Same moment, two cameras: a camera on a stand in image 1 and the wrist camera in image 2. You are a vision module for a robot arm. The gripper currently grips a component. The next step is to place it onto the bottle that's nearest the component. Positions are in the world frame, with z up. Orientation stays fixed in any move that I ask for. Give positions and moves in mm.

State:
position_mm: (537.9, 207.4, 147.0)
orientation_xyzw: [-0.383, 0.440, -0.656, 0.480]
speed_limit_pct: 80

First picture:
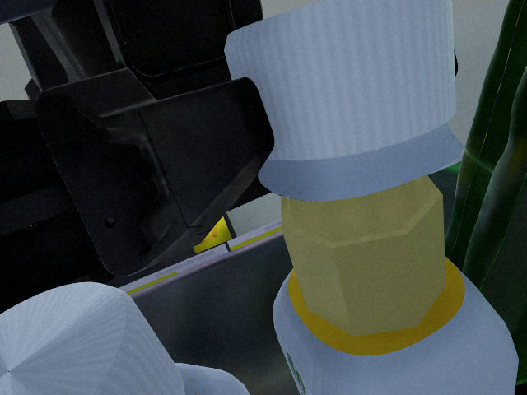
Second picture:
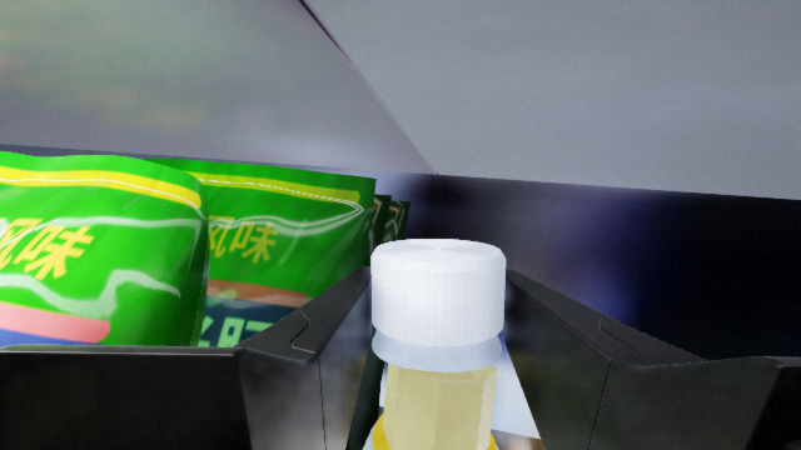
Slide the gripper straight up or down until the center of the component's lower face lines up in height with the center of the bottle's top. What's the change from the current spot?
(0.0, 0.0, -6.6)
